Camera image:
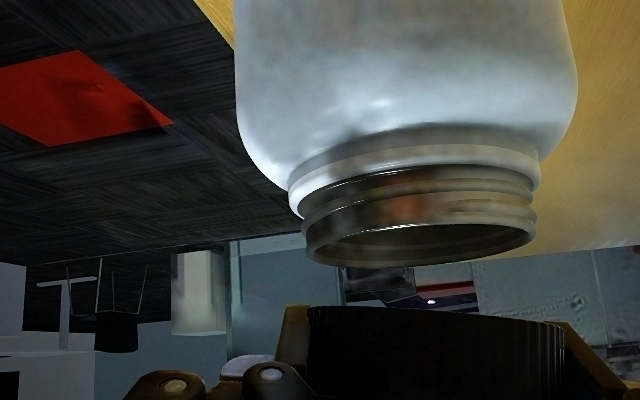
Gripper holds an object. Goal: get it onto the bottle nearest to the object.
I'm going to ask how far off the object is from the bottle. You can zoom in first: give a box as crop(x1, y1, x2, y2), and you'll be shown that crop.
crop(210, 20, 590, 400)
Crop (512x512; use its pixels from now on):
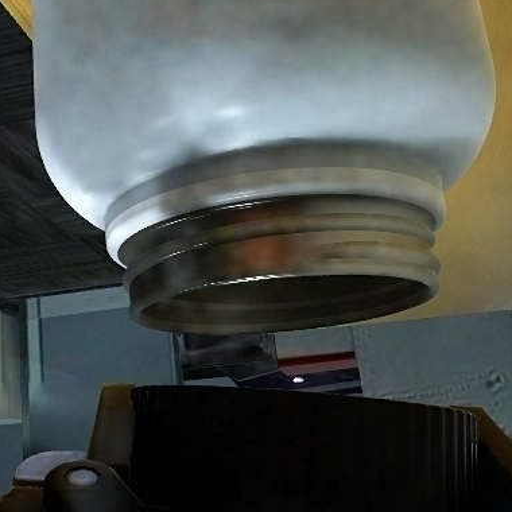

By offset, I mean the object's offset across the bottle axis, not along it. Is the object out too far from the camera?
Yes

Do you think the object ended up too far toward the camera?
No

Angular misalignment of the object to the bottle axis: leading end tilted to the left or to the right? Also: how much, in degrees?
Right, 8.6 degrees

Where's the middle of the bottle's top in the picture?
(280, 310)

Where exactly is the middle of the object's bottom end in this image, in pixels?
(296, 401)

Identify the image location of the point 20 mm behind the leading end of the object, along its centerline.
(292, 504)

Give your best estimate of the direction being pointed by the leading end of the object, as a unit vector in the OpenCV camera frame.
[0.09, -0.97, 0.24]

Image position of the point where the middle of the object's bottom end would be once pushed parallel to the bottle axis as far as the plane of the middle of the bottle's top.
(287, 322)

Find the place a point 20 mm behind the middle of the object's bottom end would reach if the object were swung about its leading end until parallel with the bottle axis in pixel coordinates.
(307, 504)

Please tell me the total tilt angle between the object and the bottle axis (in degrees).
8.6 degrees
